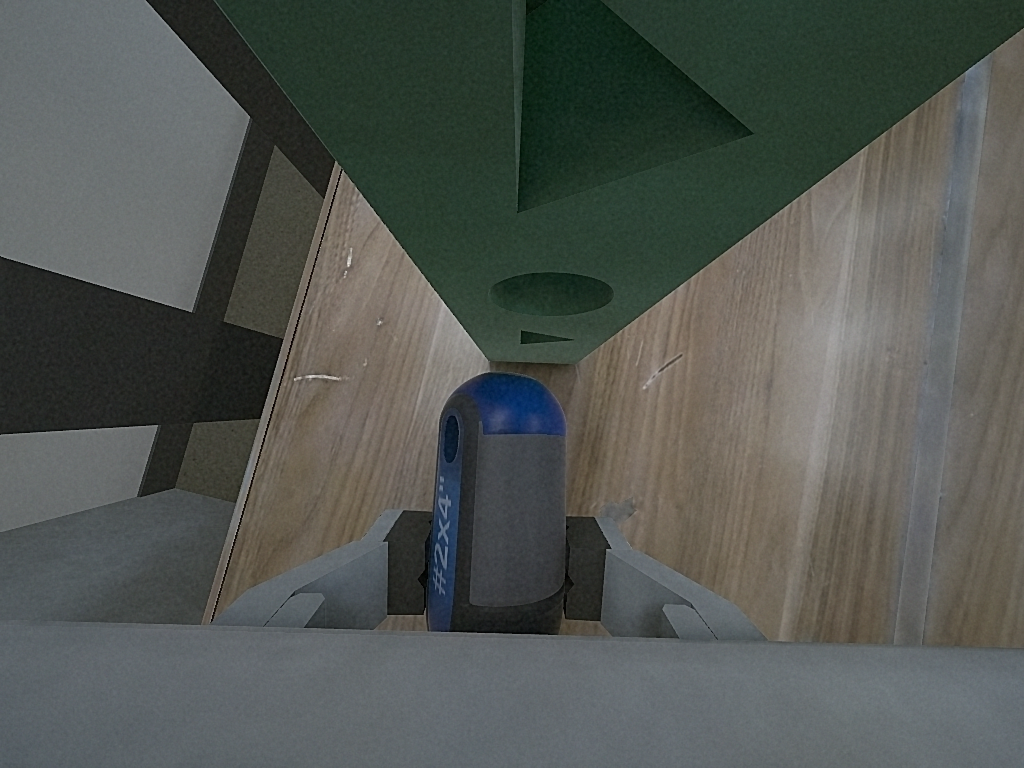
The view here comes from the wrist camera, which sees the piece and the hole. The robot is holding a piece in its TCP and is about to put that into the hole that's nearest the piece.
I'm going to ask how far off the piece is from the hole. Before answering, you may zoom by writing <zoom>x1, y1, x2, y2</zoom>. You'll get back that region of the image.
<zoom>150, 198, 720, 768</zoom>
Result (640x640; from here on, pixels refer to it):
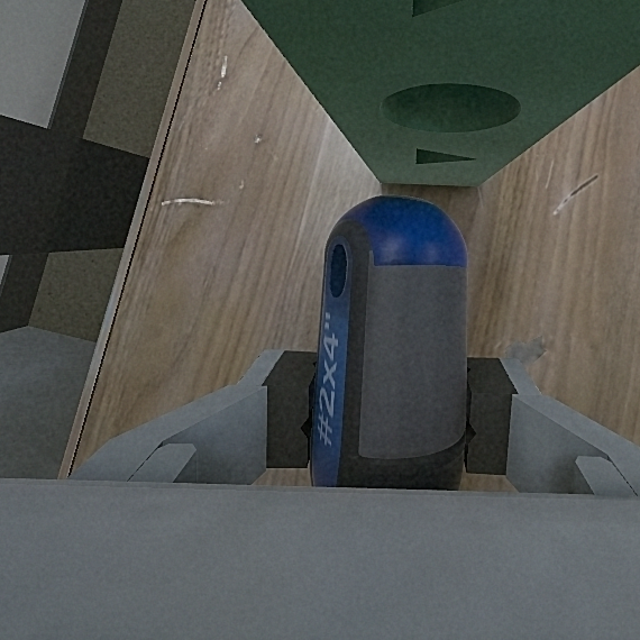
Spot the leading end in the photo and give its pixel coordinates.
[399, 198]
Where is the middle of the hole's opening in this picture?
[448, 112]
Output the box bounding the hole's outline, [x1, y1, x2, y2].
[379, 83, 520, 132]
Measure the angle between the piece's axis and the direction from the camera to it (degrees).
78°
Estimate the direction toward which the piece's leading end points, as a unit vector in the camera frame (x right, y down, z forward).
[0.04, -0.98, 0.18]
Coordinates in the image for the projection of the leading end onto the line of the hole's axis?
[445, 200]
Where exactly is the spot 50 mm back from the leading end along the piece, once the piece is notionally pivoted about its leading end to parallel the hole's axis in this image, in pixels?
[389, 407]
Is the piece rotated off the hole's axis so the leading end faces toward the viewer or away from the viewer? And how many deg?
Away, 7°
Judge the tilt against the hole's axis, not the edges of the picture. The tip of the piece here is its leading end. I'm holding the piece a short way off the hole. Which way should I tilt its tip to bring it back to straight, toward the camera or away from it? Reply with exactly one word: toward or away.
toward
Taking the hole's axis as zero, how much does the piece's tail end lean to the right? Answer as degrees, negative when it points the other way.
1
